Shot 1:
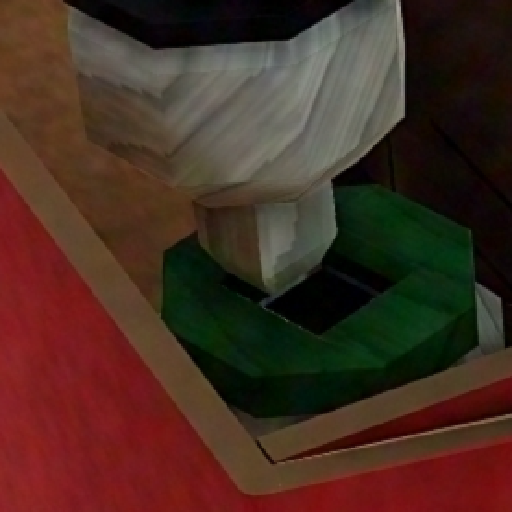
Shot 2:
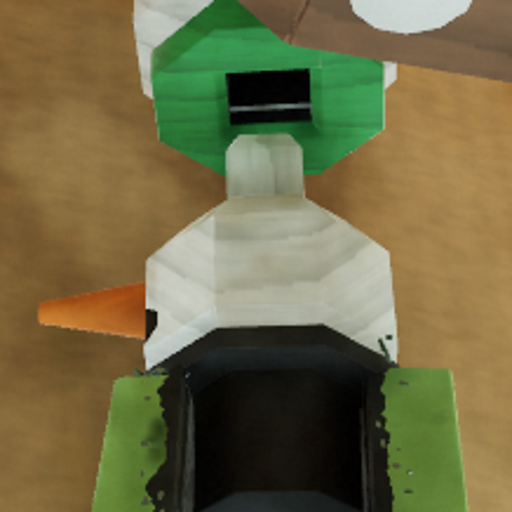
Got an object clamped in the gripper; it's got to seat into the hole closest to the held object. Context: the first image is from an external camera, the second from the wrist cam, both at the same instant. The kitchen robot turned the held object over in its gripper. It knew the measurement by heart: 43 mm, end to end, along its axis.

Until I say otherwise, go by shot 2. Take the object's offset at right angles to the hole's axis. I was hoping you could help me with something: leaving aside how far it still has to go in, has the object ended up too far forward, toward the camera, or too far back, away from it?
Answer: back
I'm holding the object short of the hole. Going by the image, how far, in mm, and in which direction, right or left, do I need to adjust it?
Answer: 0.8 mm, right
